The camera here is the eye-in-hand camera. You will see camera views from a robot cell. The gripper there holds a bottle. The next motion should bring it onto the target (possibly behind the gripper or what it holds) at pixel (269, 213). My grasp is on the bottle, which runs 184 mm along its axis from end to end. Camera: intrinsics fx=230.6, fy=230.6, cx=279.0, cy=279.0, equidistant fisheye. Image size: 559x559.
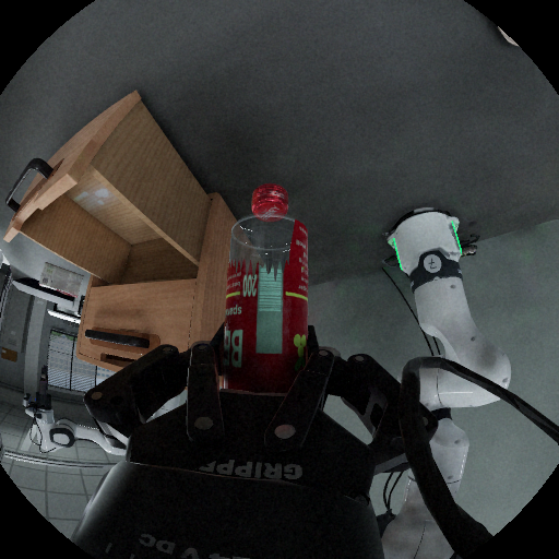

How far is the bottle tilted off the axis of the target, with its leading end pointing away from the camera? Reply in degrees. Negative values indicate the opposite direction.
-5
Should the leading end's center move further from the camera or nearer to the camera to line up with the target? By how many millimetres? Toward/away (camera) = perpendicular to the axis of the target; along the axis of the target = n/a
nearer, 0.7 mm
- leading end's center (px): (269, 229)
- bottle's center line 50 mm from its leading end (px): (266, 298)
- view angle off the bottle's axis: 61 degrees
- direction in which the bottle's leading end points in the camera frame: [0.02, -0.96, 0.29]
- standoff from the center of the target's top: 14.2 mm
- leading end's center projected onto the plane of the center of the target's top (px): (270, 213)
